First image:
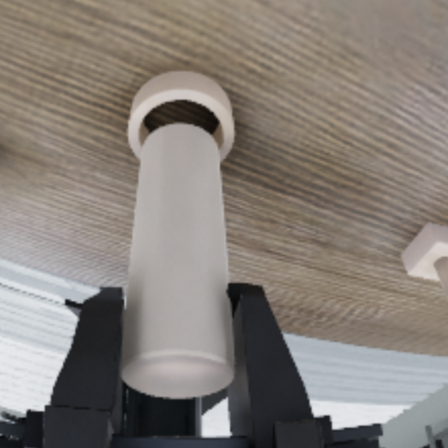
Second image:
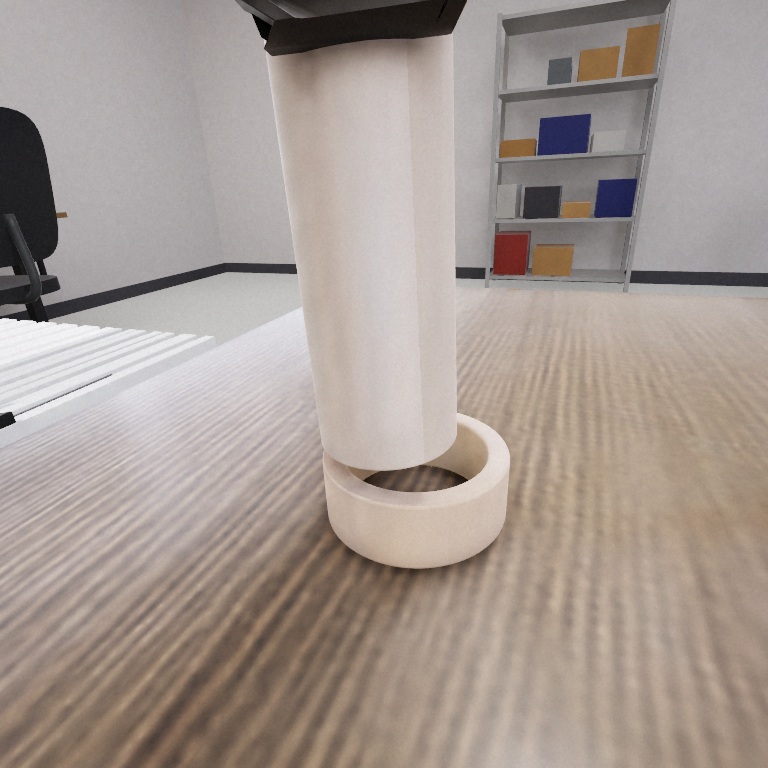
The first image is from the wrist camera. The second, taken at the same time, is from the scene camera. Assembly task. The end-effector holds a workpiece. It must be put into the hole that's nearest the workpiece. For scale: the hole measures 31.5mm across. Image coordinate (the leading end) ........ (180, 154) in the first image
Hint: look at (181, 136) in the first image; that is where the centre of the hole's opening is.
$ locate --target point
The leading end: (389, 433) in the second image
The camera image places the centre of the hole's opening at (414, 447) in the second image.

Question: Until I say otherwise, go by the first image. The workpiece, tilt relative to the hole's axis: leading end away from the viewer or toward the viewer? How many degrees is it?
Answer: toward, 2 degrees
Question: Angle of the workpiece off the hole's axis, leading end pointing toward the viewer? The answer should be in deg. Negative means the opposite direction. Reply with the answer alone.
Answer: +2
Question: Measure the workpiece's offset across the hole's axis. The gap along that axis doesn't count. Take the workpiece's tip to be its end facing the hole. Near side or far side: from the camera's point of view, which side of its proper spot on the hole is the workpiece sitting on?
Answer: Far side
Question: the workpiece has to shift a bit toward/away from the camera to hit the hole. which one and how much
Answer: toward, 5.6 mm
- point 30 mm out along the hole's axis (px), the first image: (180, 189)
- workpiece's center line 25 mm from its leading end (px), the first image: (179, 200)
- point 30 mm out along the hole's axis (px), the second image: (412, 313)
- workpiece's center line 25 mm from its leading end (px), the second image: (380, 321)
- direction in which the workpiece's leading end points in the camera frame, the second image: [0.07, 0.92, 0.40]
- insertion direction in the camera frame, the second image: [0.04, 0.92, 0.39]
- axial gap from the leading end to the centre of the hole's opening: 3.7 mm
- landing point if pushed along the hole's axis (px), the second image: (389, 448)
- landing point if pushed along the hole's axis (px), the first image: (180, 148)
